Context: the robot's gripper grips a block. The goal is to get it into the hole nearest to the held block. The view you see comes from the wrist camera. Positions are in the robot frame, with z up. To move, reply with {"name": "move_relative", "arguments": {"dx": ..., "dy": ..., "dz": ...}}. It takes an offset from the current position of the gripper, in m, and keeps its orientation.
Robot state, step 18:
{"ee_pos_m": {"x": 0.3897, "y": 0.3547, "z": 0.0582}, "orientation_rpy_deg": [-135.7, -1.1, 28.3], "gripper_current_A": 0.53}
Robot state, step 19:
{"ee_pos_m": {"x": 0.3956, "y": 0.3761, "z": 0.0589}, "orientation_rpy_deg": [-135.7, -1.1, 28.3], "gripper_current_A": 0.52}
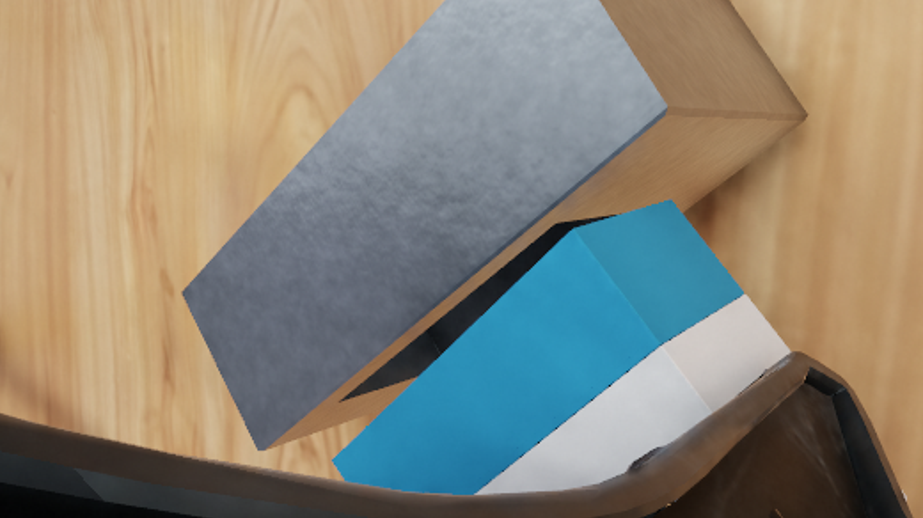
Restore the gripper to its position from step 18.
{"name": "move_relative", "arguments": {"dx": -0.0059, "dy": -0.0214, "dz": -0.0007}}
